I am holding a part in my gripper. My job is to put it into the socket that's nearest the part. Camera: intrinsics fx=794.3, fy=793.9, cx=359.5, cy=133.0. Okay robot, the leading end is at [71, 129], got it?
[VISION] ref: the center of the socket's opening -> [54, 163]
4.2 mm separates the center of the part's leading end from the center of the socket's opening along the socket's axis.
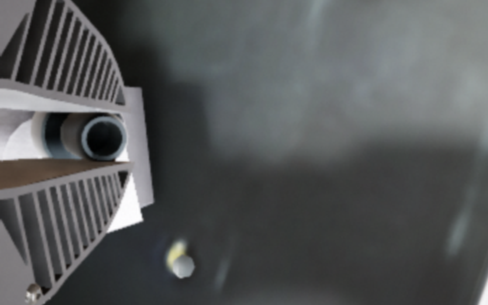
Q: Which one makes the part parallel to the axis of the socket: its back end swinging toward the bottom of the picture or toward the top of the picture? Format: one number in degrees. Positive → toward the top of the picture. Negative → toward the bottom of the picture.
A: 4
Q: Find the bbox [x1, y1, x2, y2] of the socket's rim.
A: [2, 113, 101, 212]
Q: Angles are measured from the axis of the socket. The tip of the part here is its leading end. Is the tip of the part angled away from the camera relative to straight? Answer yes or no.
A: yes
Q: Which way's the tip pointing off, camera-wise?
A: Away from the camera.
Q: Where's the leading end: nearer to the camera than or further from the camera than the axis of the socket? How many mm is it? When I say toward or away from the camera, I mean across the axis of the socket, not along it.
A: further, 2.5 mm
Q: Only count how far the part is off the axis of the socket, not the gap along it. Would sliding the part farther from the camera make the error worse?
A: Yes
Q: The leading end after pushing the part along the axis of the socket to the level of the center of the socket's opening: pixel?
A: [65, 129]
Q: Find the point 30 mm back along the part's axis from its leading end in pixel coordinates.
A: [103, 138]
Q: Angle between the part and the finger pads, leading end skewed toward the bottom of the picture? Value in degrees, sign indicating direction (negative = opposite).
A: -4
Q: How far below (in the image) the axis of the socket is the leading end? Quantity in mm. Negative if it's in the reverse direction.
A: -8.8
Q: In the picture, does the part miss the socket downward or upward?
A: It misses upward in the picture.
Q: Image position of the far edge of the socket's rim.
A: [102, 164]
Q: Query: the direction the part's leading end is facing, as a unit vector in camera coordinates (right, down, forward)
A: [-0.54, -0.07, 0.84]
